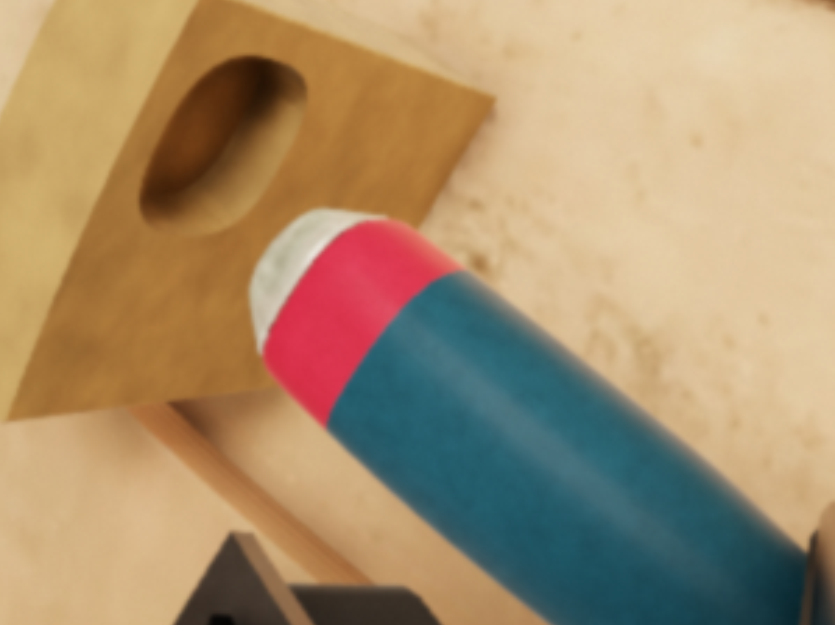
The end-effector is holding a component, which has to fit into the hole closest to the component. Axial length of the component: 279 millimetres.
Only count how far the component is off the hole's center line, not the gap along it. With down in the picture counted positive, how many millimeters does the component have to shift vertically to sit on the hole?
-6 mm
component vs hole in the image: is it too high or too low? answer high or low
low
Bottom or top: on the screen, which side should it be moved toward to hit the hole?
top
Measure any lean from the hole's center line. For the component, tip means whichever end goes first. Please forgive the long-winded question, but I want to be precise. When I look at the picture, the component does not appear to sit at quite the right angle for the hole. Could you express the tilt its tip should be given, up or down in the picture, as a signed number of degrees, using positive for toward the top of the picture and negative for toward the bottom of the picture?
-2°
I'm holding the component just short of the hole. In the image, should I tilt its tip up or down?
Down
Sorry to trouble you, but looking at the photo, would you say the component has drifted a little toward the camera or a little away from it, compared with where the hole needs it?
toward
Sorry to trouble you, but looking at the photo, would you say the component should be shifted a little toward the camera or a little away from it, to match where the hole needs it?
away
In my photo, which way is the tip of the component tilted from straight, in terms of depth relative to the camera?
Toward the camera
